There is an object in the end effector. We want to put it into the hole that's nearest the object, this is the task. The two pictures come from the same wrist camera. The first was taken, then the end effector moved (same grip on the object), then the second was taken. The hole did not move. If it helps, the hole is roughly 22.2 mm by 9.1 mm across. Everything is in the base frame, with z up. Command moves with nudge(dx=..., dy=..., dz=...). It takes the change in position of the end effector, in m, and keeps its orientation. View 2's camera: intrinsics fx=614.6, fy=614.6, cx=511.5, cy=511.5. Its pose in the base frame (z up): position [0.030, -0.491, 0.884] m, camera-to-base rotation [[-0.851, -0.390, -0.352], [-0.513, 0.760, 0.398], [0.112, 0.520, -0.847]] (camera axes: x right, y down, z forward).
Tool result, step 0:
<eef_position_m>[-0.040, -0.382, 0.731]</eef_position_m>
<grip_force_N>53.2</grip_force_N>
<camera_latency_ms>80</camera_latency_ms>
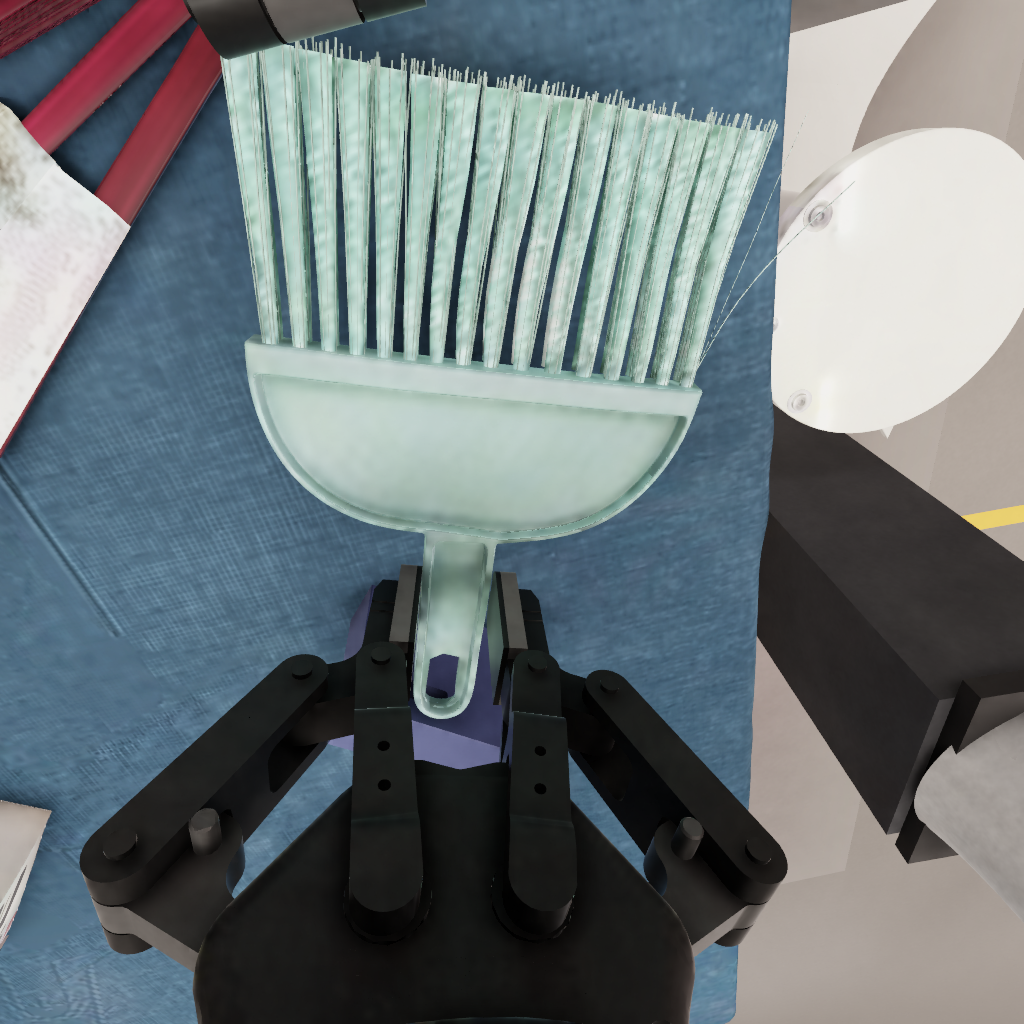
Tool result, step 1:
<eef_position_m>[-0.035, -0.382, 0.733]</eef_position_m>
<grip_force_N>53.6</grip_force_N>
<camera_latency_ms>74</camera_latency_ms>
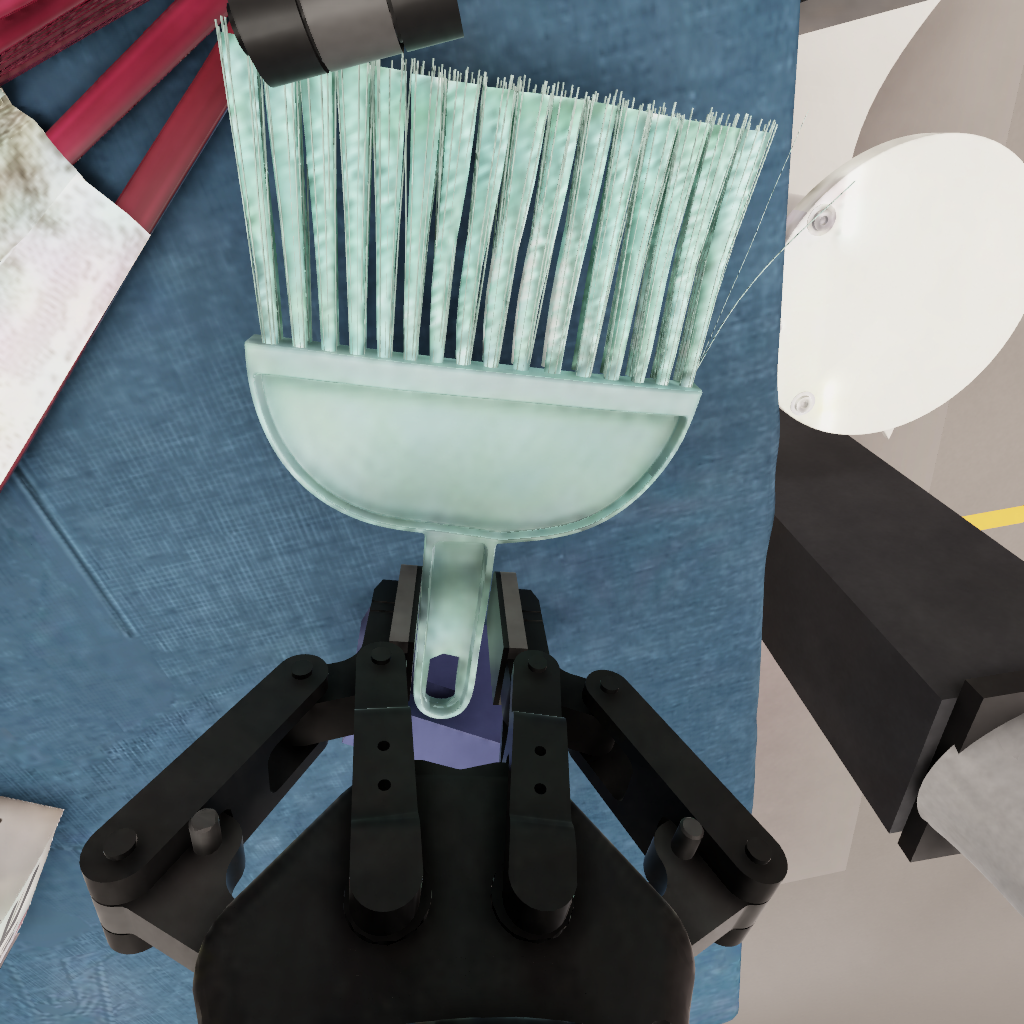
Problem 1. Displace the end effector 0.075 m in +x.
nudge(dx=0.075, dy=0.000, dz=0.000)
